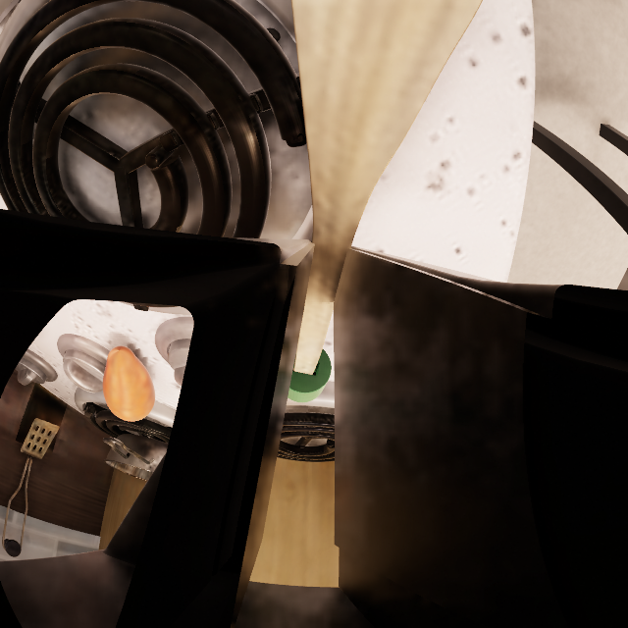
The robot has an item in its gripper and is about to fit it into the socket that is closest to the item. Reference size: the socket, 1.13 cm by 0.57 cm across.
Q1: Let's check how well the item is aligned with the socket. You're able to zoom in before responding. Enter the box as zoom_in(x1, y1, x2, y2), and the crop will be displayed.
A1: zoom_in(250, 320, 350, 420)
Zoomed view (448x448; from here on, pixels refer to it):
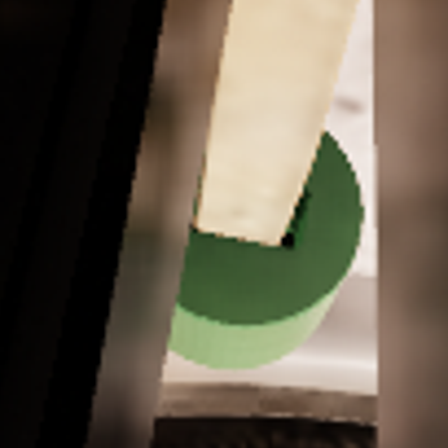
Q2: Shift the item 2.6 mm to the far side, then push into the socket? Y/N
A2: No. Swing the item's tail end 12.3 degrees to the near side, pivoting on its leading end. Then make that move, and push it straight in.
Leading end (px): [239, 223]
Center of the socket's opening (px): [244, 209]
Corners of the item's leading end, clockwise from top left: [199, 201], [285, 219], [280, 246], [193, 228]
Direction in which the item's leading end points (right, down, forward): [-0.12, 0.60, 0.79]
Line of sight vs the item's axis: 27.5 degrees
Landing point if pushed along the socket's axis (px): [237, 235]
